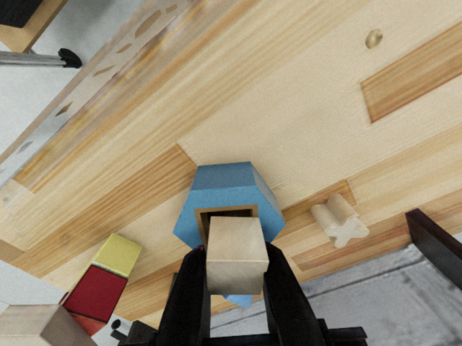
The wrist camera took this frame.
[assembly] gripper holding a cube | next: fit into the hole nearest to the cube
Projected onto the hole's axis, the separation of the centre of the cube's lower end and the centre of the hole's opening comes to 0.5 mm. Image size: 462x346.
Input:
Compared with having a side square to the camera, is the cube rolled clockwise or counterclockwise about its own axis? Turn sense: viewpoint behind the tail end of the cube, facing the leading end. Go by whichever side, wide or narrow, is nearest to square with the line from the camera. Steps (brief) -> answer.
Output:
Across its leading end, its midline runs from (210, 232) to (256, 233)
Square to the camera, that would run from (210, 234) to (256, 232)
So it's rolled about 6° clockwise
Answer: Clockwise
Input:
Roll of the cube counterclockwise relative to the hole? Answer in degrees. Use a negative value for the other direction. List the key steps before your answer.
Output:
Across its leading end, its midline runs from (210, 232) to (256, 233)
Matched to the hole, that would run from (210, 235) to (256, 231)
So it's rolled about 9° clockwise
Answer: -9
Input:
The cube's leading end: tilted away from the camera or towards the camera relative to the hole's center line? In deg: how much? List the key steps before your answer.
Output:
Leading end at (233, 233)
20 mm back along its center line: (234, 262)
If it were straight, that would be at (234, 262)
The difference has a component of 0.0 px towards the camera
At about 1.15 px/mm, that's 0.0 / 1.15 = 0.0 mm
Its tail end leans asin(0.0 / 20) = 0° that way
Answer: 0°
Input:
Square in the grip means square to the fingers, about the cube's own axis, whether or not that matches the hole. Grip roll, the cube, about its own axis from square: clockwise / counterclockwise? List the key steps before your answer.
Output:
Across its leading end, its midline runs from (210, 232) to (256, 233)
Square in the fingers, that would run from (210, 235) to (256, 231)
So it's rolled about 8° clockwise
Answer: Clockwise
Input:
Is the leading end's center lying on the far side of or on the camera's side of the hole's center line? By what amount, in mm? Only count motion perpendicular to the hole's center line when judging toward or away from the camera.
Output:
Far side, 3.1 mm
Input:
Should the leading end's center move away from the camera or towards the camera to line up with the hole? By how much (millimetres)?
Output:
Towards, 3.1 mm
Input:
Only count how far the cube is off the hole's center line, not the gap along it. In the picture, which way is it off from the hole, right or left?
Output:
right
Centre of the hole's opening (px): (228, 229)
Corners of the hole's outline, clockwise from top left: (199, 212), (252, 208), (253, 244), (207, 247)
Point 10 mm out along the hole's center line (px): (228, 242)
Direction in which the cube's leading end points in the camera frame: [-0.03, -0.49, 0.87]
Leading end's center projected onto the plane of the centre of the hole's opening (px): (233, 232)
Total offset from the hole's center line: 4.4 mm
